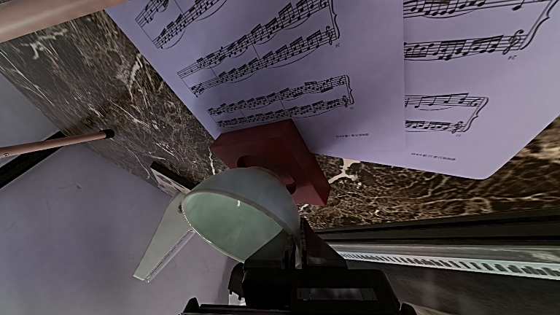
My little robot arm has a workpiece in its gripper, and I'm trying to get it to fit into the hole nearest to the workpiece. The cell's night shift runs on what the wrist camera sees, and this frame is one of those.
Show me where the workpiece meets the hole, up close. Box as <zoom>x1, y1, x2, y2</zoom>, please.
<zoom>200, 140, 350, 290</zoom>
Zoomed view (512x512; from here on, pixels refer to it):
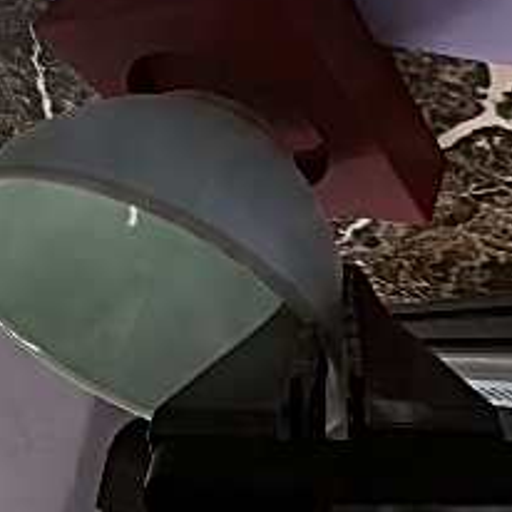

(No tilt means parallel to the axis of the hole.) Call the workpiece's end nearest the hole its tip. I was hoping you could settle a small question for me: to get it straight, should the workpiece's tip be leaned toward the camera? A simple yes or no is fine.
Yes

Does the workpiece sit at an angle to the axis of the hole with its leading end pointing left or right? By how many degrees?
1 degree left
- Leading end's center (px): (216, 153)
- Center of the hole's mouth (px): (224, 128)
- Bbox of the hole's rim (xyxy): [126, 51, 327, 190]
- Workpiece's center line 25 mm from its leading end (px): (186, 213)
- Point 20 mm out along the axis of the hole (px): (198, 177)
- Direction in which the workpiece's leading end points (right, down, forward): [0.30, -0.62, 0.72]
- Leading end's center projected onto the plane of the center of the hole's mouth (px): (228, 131)
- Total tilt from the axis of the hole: 12 degrees
